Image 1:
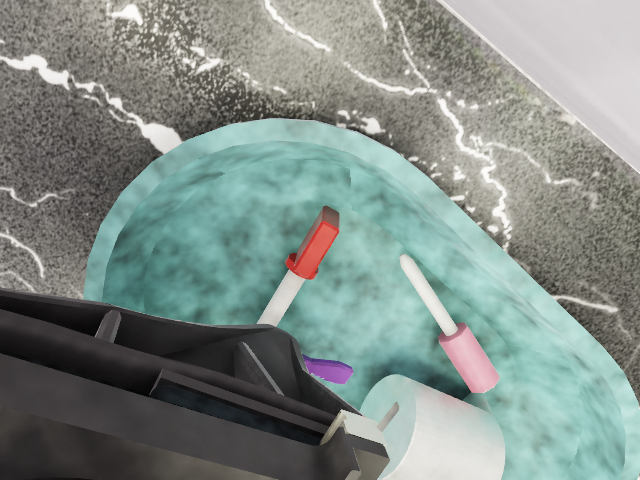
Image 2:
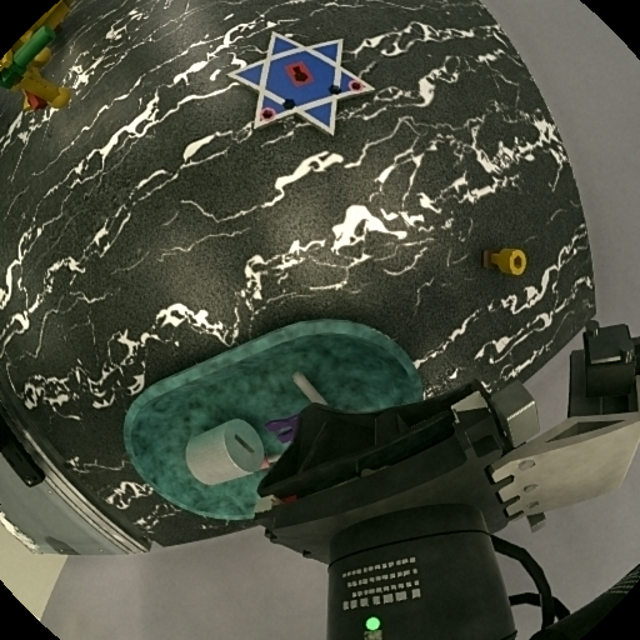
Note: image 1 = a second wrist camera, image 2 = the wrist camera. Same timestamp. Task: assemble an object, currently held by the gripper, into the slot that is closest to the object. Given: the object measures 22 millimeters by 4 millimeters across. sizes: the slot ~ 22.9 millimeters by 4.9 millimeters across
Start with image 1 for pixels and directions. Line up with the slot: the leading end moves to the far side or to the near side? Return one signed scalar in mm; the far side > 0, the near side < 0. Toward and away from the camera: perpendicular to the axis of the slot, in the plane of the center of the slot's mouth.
-2.2
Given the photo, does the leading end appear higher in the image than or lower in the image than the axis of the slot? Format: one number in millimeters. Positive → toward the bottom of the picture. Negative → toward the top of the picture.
-6.4
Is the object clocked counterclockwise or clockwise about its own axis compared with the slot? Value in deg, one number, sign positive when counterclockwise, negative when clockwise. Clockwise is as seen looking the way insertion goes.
+3
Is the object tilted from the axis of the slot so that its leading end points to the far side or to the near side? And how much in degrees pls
0°
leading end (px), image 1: (339, 390)
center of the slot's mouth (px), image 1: (382, 424)
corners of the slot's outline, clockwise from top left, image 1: (396, 400), (400, 408), (368, 449), (366, 440)
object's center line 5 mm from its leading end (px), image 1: (328, 385)
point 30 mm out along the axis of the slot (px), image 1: (320, 401)
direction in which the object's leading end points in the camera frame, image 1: [0.83, 0.46, 0.31]
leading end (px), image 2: (273, 434)
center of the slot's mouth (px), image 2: (245, 445)
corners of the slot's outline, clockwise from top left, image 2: (235, 433), (256, 452), (254, 457), (233, 437)
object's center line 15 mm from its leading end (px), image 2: (290, 427)
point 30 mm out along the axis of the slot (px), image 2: (276, 432)
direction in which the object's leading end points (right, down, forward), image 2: [-0.85, 0.49, 0.21]
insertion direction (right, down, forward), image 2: [-0.83, 0.50, 0.24]
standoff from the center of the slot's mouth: 22.6 mm
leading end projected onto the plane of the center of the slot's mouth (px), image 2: (250, 443)
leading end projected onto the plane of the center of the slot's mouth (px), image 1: (384, 408)
